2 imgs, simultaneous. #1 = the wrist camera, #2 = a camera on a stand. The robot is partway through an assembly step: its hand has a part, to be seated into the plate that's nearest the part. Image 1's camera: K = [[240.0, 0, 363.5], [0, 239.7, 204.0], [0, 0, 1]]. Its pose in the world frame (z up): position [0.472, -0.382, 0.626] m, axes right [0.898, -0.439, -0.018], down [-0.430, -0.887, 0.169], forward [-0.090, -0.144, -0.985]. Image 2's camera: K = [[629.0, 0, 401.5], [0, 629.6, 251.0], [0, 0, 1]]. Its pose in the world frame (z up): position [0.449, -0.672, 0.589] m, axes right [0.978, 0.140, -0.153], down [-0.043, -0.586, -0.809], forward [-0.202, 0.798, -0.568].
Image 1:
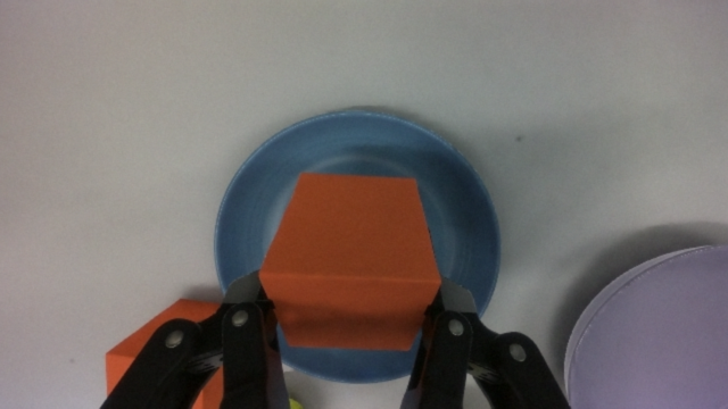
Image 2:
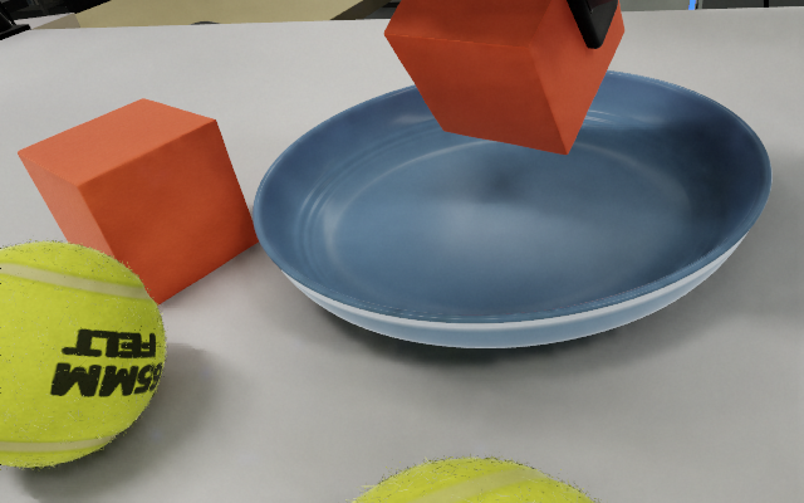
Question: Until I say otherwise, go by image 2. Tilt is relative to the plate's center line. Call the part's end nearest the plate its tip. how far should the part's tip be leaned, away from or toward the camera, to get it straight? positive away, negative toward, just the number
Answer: -28°
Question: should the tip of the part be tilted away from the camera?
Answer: no
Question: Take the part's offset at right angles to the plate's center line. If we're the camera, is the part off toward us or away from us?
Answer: away from us
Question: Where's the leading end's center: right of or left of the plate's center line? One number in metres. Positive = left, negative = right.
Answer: -0.0173
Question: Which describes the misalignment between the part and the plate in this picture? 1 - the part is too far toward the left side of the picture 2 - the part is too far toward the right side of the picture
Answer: 2
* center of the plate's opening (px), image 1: (356, 261)
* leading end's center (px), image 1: (356, 217)
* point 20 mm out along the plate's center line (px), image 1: (354, 274)
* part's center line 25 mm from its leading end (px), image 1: (354, 251)
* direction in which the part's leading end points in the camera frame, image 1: [0.02, -0.65, 0.76]
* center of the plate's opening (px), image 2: (492, 155)
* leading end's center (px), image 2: (531, 83)
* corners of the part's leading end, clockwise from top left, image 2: (499, 21), (626, 30), (568, 156), (442, 132)
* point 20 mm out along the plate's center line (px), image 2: (489, 110)
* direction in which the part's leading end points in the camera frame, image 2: [0.42, 0.41, 0.81]
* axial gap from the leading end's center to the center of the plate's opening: 0.0172 m
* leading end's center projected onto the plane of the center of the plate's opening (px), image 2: (532, 120)
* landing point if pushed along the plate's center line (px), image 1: (357, 212)
